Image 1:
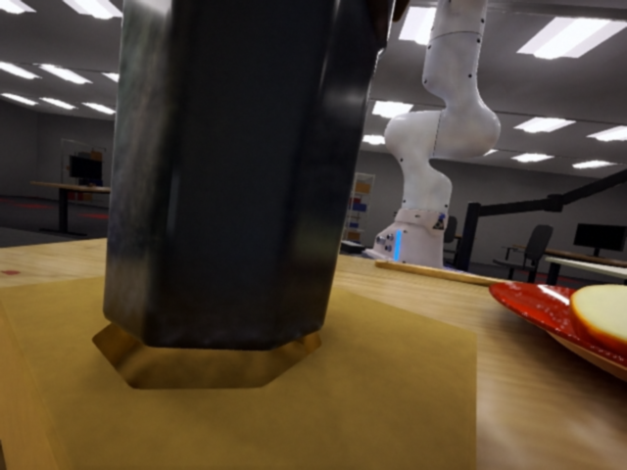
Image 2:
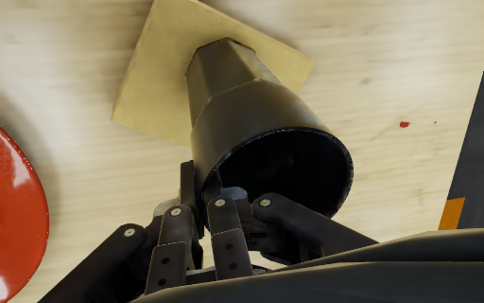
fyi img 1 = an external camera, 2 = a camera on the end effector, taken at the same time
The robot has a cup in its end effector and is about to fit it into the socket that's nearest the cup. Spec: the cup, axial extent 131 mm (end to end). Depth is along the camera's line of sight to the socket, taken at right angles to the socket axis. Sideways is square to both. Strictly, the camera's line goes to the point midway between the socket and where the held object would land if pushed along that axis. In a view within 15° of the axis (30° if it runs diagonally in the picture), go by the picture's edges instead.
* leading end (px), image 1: [227, 313]
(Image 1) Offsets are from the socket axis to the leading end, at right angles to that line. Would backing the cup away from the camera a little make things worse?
No
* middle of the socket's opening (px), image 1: [224, 321]
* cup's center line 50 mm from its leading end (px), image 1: [252, 140]
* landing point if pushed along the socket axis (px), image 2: [221, 73]
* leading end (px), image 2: [222, 75]
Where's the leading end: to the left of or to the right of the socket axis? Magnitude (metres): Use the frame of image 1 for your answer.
right, 0.0007 m
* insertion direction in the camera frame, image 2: [-0.22, -0.47, 0.86]
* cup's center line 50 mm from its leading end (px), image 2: [238, 109]
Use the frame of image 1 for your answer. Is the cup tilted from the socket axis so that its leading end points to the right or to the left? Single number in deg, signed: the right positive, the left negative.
-2
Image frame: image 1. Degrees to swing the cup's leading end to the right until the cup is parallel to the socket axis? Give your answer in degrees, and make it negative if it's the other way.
2
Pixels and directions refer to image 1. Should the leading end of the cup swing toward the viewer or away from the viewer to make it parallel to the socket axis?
away
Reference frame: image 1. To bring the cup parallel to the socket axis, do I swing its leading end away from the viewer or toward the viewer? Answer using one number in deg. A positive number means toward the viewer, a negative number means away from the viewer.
-8
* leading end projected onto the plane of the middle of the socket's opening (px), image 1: [226, 327]
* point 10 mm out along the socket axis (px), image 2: [227, 81]
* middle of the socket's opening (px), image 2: [224, 77]
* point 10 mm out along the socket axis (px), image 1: [227, 288]
